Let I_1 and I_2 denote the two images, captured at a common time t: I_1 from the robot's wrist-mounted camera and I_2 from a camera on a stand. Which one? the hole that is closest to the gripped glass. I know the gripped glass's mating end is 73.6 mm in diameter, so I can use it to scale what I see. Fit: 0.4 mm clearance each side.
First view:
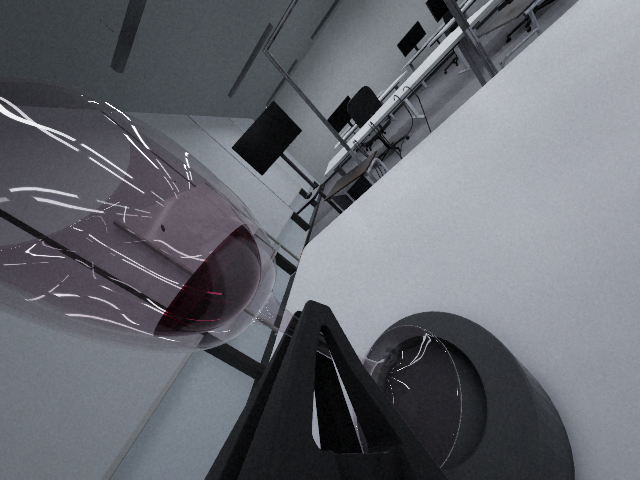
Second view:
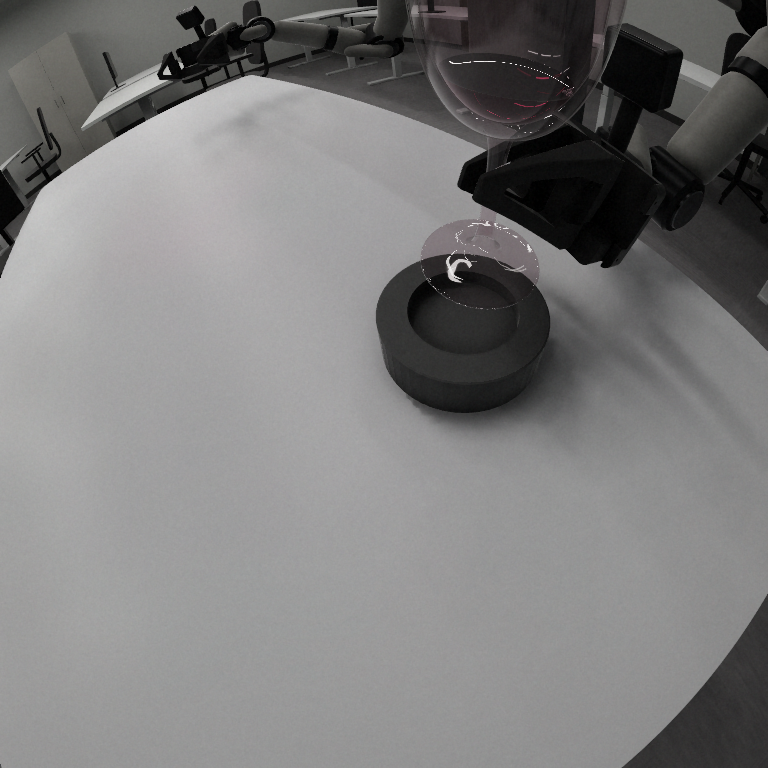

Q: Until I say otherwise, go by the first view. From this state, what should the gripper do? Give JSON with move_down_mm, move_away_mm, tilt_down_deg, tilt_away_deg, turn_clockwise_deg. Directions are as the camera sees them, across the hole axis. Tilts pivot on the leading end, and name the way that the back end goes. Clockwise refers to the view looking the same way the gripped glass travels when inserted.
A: {"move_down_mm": -7.7, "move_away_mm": 10.5, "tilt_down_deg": -4, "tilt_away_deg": -6, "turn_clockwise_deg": 0}
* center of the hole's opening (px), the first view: (421, 389)
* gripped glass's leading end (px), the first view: (398, 388)
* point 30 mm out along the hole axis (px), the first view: (393, 368)
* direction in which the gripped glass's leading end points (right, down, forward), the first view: [0.80, 0.57, 0.20]
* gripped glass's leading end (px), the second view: (480, 262)
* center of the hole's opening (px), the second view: (463, 308)
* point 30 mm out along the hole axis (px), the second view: (465, 275)
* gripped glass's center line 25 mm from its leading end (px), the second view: (485, 233)
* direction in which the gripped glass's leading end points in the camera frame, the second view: [0.07, 0.42, 0.90]
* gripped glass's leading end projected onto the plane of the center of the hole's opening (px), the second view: (476, 299)
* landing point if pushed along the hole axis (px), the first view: (430, 412)
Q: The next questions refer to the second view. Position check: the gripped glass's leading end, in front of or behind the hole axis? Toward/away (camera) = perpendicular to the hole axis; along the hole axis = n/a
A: behind
